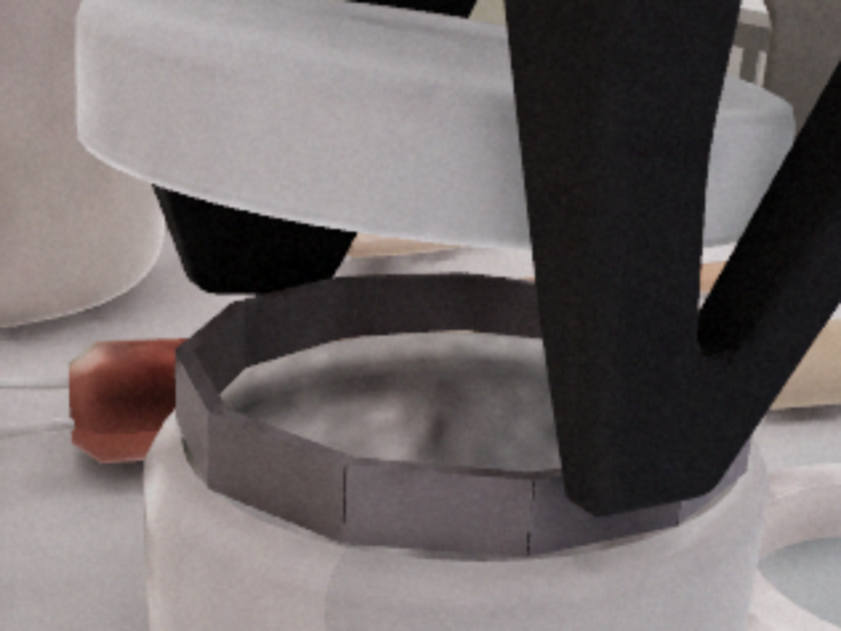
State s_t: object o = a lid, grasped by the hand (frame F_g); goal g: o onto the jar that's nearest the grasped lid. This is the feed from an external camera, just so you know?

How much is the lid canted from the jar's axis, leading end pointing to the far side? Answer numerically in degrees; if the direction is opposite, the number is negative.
-0.7

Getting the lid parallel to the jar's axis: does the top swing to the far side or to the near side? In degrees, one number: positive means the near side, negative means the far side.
0.7

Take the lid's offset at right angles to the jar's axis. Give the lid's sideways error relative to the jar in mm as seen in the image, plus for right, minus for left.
-4 mm

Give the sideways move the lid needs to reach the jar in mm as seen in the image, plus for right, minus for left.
+4 mm

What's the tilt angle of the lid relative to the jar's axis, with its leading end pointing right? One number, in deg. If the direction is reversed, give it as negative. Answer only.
-0.8
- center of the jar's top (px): [491, 354]
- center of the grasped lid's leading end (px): [465, 161]
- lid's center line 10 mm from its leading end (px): [474, 54]
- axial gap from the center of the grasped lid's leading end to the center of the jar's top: 19 mm
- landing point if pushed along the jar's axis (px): [452, 348]
